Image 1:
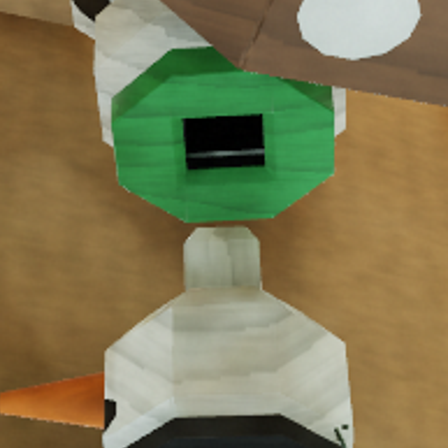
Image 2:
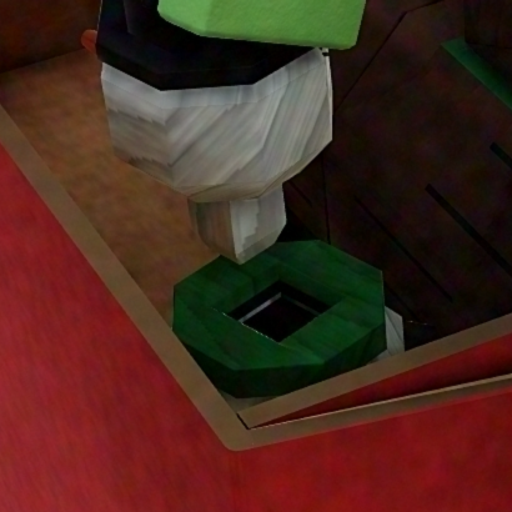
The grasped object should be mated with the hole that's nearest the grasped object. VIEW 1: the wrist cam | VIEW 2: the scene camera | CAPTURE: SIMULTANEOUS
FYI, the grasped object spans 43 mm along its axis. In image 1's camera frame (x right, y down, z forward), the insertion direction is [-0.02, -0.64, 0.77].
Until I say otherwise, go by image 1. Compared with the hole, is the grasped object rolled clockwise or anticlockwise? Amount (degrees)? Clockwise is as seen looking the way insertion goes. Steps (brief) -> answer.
Across its leading end, its midline runs from (191, 242) to (251, 240)
Matched to the hole, that would run from (191, 242) to (251, 239)
So it's rolled about 1° clockwise
Answer: 1° clockwise

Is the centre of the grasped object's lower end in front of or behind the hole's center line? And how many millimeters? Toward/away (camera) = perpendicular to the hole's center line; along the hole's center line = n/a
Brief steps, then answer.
Image 1: leading end at (221, 241), hole at (224, 150)
Image 2: leading end at (242, 246), hole at (277, 302)
Let g be the gap along the axis, d the offset away from image 1's camera, and s the offset to the right in image 1
s ≈ -0.8 mm
In image 1 it looks 9.8 mm out along the axis: 0.74 g + 0.67 d = 9.8
In image 2 it looks 6.8 mm out along the axis: 0.81 g - 0.38 d - 0.45 s = 6.8
Solving: g = 9.8 mm, d = 3.9 mm
Answer: 3.9 mm behind
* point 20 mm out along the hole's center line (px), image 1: (231, 295)
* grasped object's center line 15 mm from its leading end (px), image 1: (225, 358)
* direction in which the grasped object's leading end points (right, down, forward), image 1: [-0.01, -0.65, 0.76]
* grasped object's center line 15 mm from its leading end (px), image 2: (226, 137)
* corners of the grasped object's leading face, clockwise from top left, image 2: (201, 249), (243, 222), (282, 243), (240, 270)
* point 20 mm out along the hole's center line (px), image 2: (262, 160)
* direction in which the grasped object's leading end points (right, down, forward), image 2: [0.07, 0.78, 0.62]
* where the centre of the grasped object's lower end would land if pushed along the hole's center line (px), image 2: (249, 314)
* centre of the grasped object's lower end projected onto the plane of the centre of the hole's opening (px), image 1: (218, 173)

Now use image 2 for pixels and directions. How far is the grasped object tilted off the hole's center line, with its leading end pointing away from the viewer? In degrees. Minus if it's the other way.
0

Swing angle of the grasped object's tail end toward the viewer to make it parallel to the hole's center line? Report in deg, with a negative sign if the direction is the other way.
0
